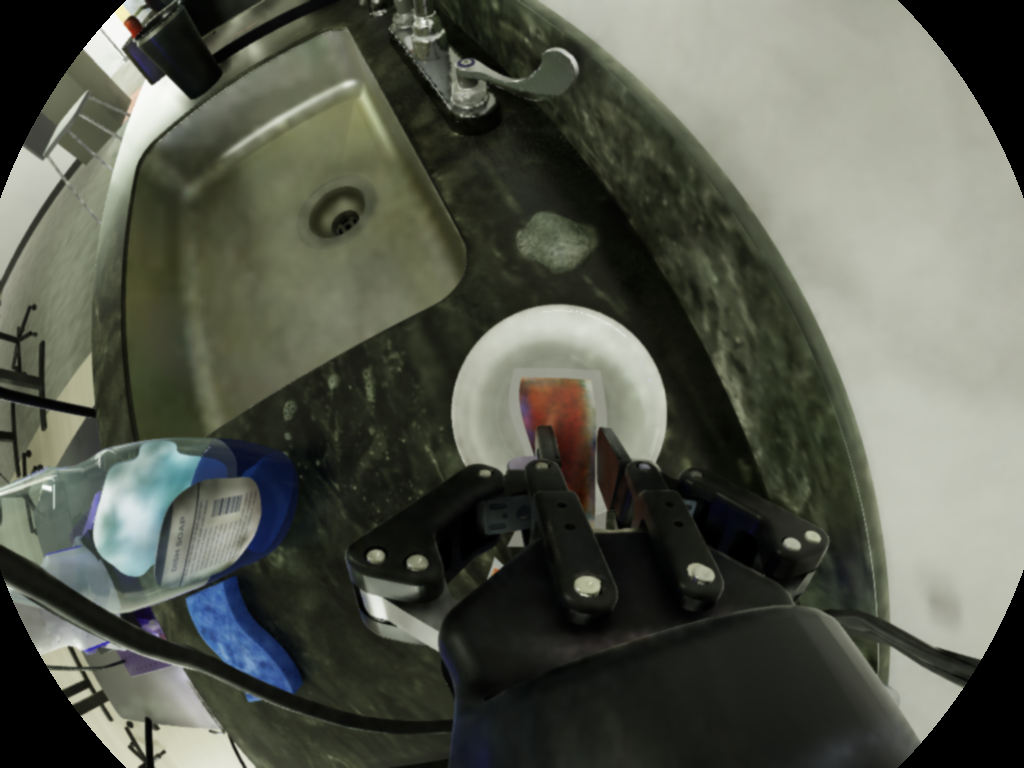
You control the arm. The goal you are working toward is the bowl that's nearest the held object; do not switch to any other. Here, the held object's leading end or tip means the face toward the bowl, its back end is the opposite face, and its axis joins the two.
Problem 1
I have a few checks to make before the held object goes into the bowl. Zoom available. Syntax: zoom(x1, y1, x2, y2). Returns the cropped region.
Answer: zoom(330, 250, 820, 740)
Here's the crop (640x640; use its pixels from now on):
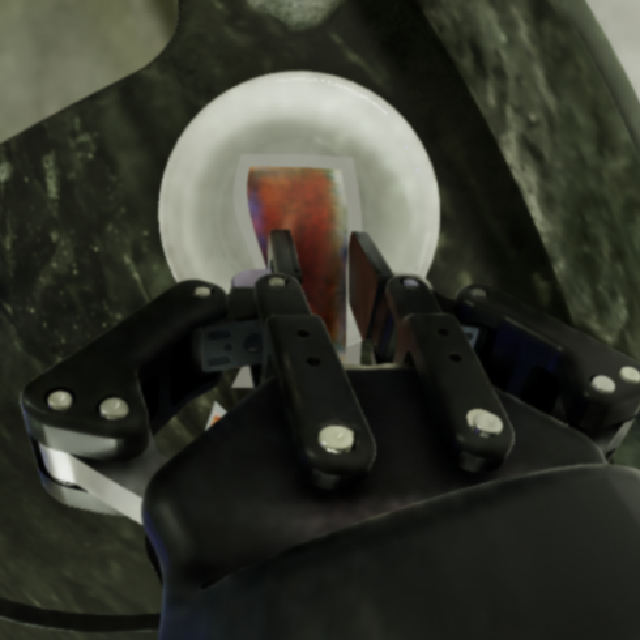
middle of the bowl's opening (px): (305, 209)
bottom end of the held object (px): (292, 274)
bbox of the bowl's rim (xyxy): [164, 75, 435, 349]
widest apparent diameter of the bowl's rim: 274 px
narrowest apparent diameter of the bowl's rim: 267 px
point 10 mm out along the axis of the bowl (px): (308, 208)
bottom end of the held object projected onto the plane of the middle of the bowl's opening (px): (284, 270)
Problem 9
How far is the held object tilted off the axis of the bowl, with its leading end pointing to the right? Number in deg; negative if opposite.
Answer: -1.3
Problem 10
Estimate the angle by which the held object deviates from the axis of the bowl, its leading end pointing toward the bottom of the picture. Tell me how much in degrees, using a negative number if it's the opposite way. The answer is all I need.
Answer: 19.5
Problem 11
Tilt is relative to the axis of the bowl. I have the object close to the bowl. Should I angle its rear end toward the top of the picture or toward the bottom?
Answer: Bottom
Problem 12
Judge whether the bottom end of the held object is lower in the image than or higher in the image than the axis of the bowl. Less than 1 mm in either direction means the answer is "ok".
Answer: lower
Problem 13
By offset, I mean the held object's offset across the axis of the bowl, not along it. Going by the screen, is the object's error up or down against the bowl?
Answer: The error is down on the screen.
